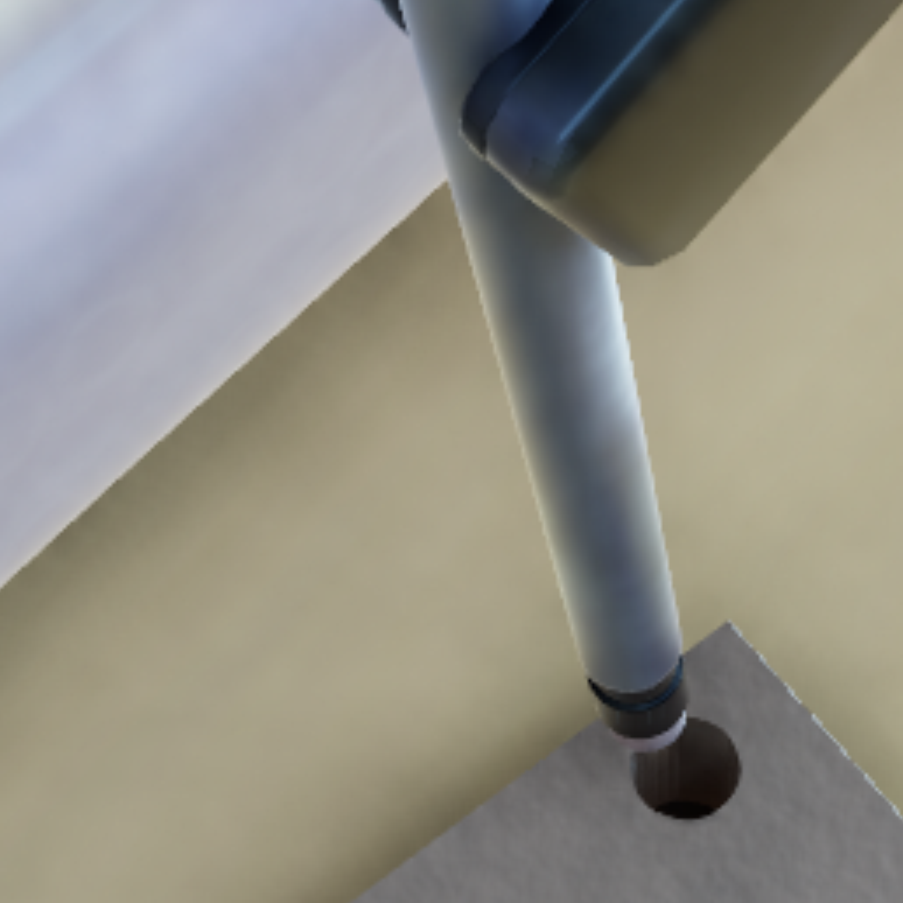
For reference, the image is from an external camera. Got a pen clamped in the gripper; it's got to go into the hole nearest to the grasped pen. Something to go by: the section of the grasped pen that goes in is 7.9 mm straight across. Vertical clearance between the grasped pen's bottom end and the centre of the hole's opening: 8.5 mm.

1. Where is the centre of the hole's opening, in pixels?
(685, 767)

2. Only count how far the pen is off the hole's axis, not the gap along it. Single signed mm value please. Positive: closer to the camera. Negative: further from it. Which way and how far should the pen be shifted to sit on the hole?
1

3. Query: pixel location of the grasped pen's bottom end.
(646, 716)

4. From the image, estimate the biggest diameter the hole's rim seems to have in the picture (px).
111

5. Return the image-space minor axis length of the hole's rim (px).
102

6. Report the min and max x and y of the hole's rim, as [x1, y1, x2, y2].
[629, 716, 741, 819]

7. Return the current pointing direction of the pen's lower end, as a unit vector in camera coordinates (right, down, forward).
[0.07, 0.35, 0.93]

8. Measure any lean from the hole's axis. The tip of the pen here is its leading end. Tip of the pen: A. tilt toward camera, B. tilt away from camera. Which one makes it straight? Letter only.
A

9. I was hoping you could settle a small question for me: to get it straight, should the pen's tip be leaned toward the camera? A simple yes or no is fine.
Yes

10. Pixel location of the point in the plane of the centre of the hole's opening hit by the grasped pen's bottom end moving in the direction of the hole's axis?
(646, 753)

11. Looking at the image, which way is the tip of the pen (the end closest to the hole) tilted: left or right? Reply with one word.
right

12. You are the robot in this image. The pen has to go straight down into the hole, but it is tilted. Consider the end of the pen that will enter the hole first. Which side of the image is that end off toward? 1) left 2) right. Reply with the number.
2
